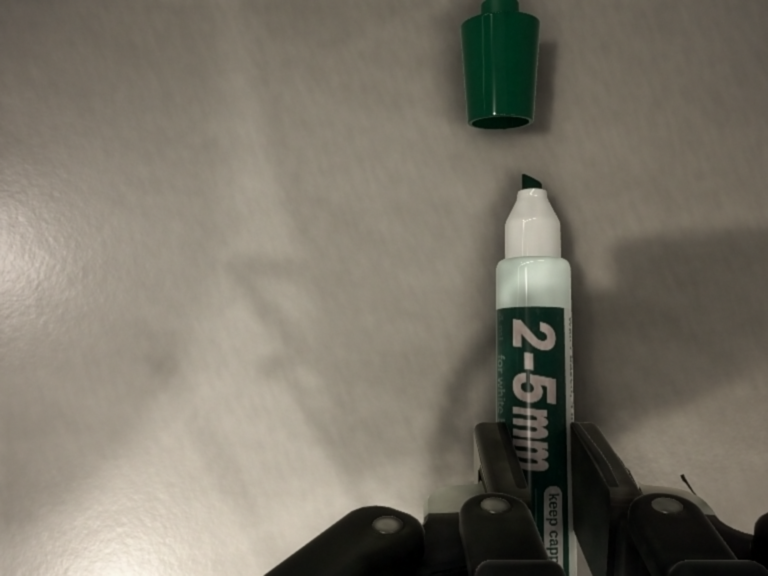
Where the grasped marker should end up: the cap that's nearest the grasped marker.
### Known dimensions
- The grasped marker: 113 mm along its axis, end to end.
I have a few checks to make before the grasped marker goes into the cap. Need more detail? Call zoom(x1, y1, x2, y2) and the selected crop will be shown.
zoom(410, 110, 630, 330)
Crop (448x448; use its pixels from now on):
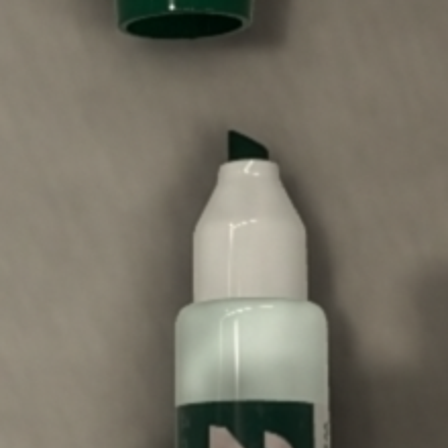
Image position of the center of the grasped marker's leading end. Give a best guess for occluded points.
(239, 129)
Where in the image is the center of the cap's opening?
(183, 26)
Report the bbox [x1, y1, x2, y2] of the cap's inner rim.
[125, 12, 242, 38]
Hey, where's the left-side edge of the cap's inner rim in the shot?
(125, 28)
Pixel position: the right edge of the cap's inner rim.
(243, 23)
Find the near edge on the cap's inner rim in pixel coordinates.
(182, 13)
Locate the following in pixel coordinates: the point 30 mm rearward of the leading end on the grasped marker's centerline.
(242, 379)
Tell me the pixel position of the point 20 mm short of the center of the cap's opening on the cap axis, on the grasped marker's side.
(184, 198)
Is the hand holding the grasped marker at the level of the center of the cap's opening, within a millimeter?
No
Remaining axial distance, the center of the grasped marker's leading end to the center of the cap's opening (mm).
11.2 mm
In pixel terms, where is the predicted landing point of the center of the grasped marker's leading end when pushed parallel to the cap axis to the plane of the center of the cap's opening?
(239, 35)
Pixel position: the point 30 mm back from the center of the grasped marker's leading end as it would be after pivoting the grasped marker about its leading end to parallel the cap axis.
(241, 380)
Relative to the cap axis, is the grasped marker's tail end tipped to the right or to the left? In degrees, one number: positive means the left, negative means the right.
0
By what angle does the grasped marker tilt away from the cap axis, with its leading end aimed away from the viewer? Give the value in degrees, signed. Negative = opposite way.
+8
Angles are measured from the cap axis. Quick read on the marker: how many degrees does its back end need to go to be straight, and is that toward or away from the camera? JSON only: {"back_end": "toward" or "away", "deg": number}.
{"back_end": "away", "deg": 8}
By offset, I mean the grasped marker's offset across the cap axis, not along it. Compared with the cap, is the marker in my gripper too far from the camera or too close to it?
It's too far from the camera.
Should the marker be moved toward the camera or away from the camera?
toward the camera
